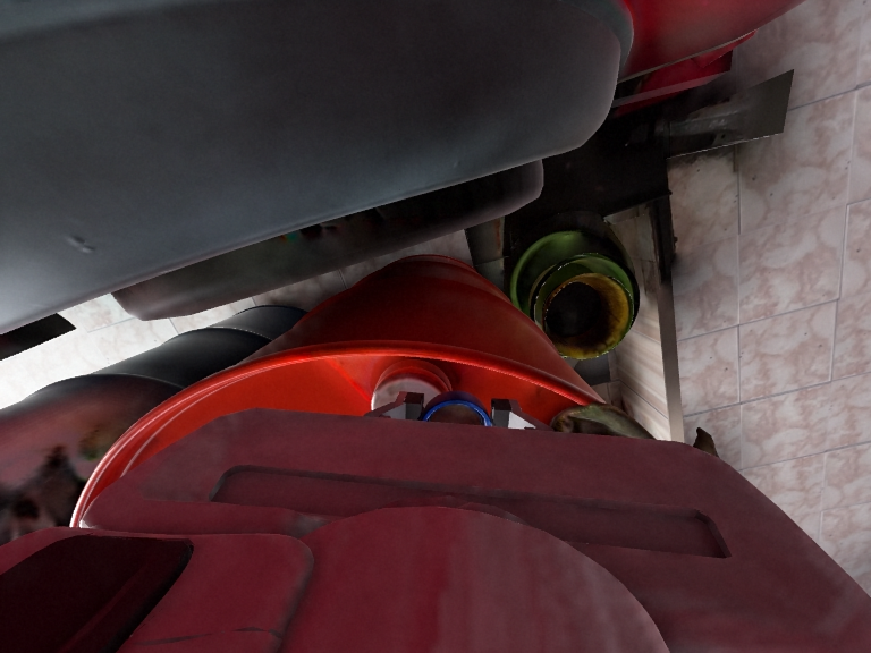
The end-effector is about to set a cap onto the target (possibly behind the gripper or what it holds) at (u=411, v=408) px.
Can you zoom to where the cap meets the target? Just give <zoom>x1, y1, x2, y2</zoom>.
<zoom>290, 250, 590, 550</zoom>
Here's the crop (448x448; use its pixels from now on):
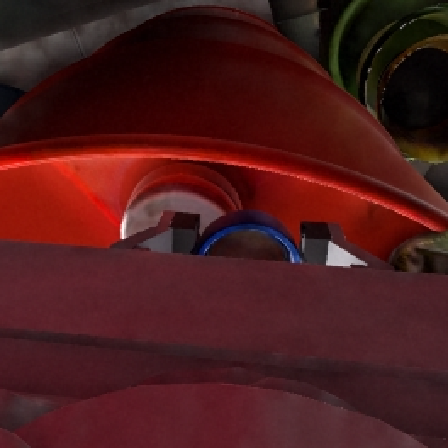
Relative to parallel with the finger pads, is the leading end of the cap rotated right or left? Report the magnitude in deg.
Unclear from this view: probably between 22° left and 18° right. I'd look again from closer, or from another side.
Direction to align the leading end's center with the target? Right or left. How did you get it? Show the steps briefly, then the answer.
Leading end at [246, 252], target at [180, 236]
Gap along the axis ≈ 20.1 mm
Pushed straight on, it lands at [244, 226]
Its miss has a component of 62.6 px right
Scale that way ≈ 2.25 px/mm
Offset = 62.6 / 2.25 = 27.8 mm
Answer: left
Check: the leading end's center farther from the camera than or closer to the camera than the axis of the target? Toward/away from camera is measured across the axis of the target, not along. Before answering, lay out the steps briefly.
Leading end at [246, 252], target at [180, 236]
Gap along the axis ≈ 20.1 mm
Pushed straight on, it lands at [244, 226]
Its miss has a component of 13.1 px closer to the camera
Scale that way ≈ 1.98 px/mm
Offset = 13.1 / 1.98 = 6.6 mm
Answer: closer
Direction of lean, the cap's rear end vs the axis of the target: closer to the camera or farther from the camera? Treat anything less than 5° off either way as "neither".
neither
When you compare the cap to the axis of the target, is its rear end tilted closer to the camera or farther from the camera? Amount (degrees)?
0°
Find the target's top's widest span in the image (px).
119 px
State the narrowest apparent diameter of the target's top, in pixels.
104 px
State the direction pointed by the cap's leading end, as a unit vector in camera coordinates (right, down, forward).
[0.01, -0.30, 0.96]
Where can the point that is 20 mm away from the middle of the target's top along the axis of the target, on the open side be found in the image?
[176, 264]
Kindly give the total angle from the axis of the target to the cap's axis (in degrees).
0°
